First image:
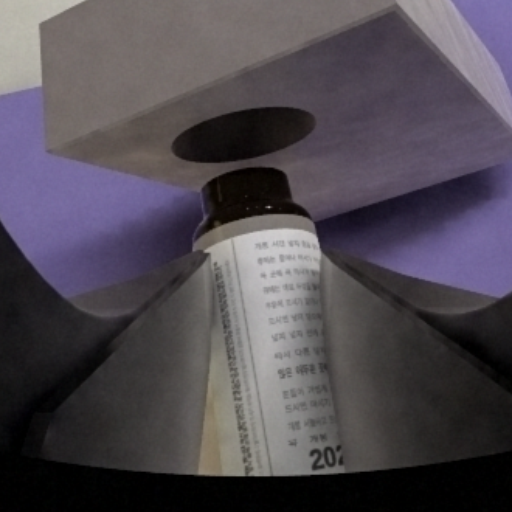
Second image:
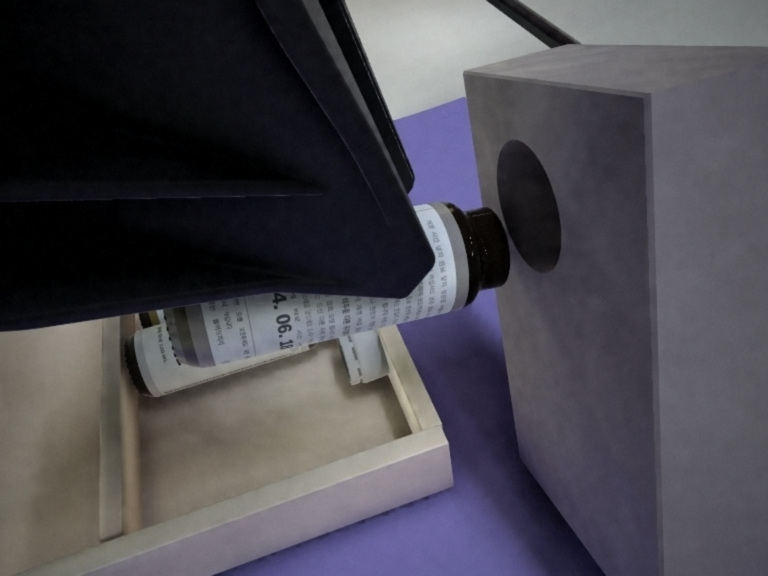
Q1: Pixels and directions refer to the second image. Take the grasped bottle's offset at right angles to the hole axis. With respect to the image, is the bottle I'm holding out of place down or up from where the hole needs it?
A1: down
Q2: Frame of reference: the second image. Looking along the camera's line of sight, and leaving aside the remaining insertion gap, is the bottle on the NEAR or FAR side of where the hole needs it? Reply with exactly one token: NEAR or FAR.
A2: FAR
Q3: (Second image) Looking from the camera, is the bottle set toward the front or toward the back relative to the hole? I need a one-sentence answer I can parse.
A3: It is set toward the back.
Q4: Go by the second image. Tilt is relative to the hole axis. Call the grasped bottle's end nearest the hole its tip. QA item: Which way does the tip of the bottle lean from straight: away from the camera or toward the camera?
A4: The tip leans 5.6° away from the camera.
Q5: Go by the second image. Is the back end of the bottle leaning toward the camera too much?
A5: Yes
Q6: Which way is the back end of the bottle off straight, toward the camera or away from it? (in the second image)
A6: Toward the camera, by 5.6°.
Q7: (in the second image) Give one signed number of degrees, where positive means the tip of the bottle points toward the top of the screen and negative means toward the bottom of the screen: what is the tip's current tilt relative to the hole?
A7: -4.8
